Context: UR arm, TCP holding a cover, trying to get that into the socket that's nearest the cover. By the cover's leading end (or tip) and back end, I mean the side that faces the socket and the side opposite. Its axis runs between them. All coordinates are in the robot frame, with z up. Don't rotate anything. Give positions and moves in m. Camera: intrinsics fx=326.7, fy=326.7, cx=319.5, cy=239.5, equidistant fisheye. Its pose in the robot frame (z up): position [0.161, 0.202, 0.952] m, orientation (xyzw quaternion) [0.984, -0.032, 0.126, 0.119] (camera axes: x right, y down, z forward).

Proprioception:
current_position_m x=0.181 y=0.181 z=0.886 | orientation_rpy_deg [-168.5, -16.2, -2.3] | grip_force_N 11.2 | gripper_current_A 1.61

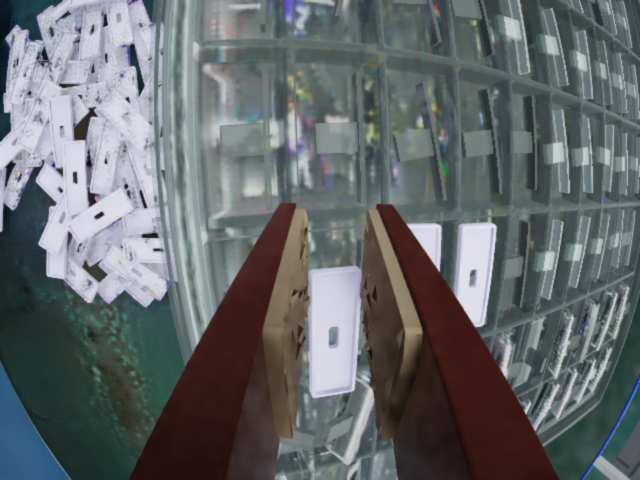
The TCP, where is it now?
x=0.181 y=0.181 z=0.886

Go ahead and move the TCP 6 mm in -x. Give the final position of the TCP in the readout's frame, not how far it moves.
x=0.175 y=0.181 z=0.886

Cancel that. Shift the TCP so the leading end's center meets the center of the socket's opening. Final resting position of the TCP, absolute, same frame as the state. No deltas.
x=0.186 y=0.186 z=0.881
